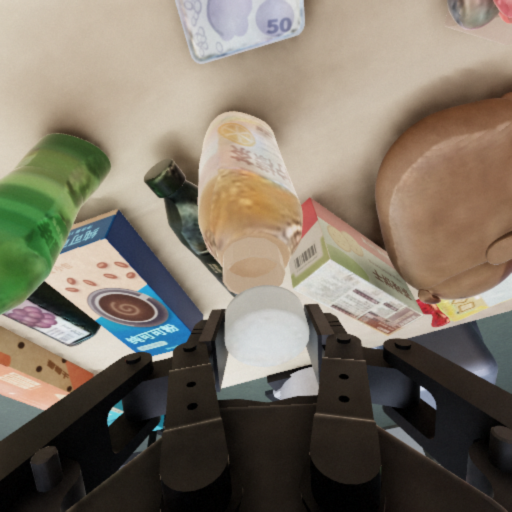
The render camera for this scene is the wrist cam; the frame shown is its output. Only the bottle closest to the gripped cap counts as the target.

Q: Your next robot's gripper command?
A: Tilt the gripped cap's back end 10.0 deg away from the camera, pivoting on its leading end. Move the gripped cap 3.2 mm left and 6.1 mm toward the camera. Then push it straight on.
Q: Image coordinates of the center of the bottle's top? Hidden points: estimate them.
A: (254, 277)
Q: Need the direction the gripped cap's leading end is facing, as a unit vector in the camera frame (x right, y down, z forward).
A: [-0.07, -0.55, 0.83]
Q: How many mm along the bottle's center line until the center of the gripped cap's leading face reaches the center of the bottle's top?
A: 19.7 mm
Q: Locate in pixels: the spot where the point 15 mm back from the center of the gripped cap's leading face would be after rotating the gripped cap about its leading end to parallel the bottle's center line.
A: (267, 341)
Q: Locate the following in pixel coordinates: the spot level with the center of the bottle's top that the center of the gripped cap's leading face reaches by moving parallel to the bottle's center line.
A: (260, 284)
